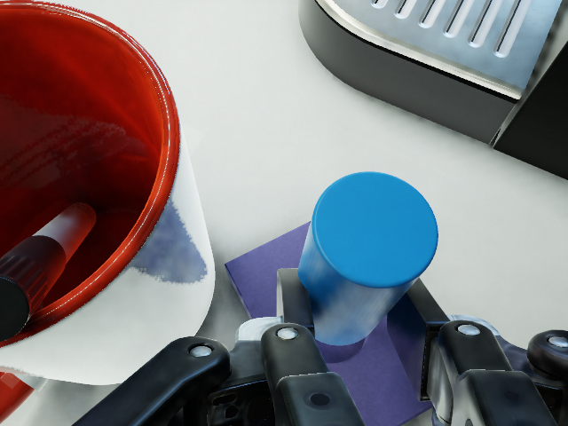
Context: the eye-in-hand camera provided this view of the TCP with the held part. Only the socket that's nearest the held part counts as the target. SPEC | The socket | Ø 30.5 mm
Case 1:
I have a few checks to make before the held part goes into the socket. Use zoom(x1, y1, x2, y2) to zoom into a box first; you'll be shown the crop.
zoom(230, 170, 440, 380)
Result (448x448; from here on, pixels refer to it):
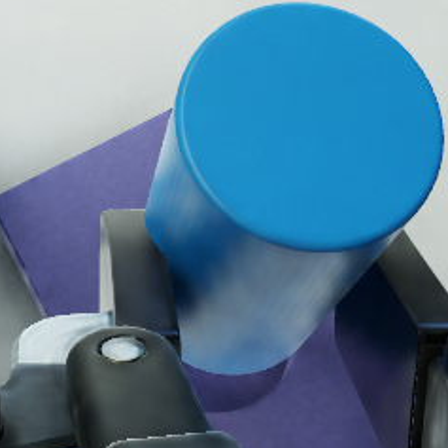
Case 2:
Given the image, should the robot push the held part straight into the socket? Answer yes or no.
No. Swing the held part's upper end 3 degrees to the left and 3 degrees toward the bottom of the picture, pivoting on its lower end. Move the held part 1.1 mm toward the bottom of the picture. Then push it straight in.
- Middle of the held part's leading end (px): (226, 278)
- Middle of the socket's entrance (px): (211, 321)
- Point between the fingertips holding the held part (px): (242, 267)
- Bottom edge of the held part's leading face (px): (231, 376)
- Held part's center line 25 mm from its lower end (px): (254, 224)
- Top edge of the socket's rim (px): (208, 235)
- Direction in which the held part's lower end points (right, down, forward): [-0.07, 0.43, 0.90]
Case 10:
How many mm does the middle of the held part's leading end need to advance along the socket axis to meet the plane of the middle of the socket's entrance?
Unclear from nearly end-on: about 22 to 43 mm. A side view would settle it.
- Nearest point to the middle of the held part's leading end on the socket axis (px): (224, 285)
